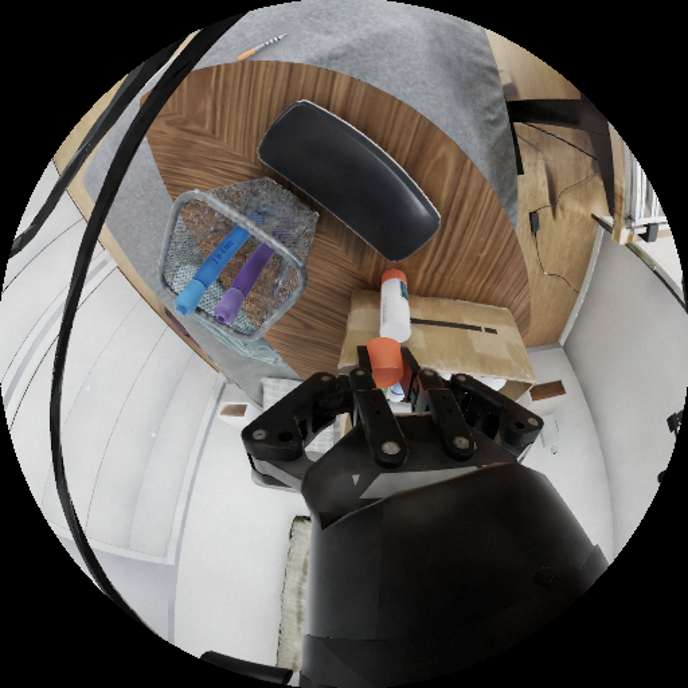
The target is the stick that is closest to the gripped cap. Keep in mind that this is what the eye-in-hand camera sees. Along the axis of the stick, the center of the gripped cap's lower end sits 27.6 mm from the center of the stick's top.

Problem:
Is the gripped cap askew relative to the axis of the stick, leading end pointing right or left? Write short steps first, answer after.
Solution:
Leading end at (381, 349)
20 mm back along its center line: (383, 372)
If it were straight, that would be at (380, 372)
The difference has a component of 3.1 px right
At about 1.47 px/mm, that's 3.1 / 1.47 = 2.1 mm
Its rear end leans asin(2.1 / 20) = 6° that way, so its leading end points left
Answer: left

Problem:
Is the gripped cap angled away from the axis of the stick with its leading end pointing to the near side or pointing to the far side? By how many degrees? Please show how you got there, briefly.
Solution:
Leading end at (381, 349)
20 mm back along its center line: (383, 372)
If it were straight, that would be at (380, 372)
The difference has a component of 0.2 px to the near side
At about 0.8 px/mm, that's 0.2 / 0.8 = 0.2 mm
Its rear end leans asin(0.2 / 20) = 1° that way, so its leading end points to the far side
Answer: far side, 1°

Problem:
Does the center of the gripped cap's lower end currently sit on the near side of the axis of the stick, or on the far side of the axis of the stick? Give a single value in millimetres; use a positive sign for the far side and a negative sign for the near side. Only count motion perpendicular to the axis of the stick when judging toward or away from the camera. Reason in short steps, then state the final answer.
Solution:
Leading end at (381, 349), stick at (395, 333)
Gap along the axis ≈ 27.6 mm
Pushed straight on, it lands at (382, 322)
Its miss has a component of 10.4 px to the near side
Scale that way ≈ 0.84 px/mm
Offset = 10.4 / 0.84 = 12.4 mm
Answer: -12.4

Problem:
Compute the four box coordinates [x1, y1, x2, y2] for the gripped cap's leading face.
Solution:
[362, 336, 400, 361]

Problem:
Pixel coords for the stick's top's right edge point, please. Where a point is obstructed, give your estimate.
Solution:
(411, 333)

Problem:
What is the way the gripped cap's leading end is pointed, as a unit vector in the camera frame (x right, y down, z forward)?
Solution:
[0.03, -0.76, 0.65]
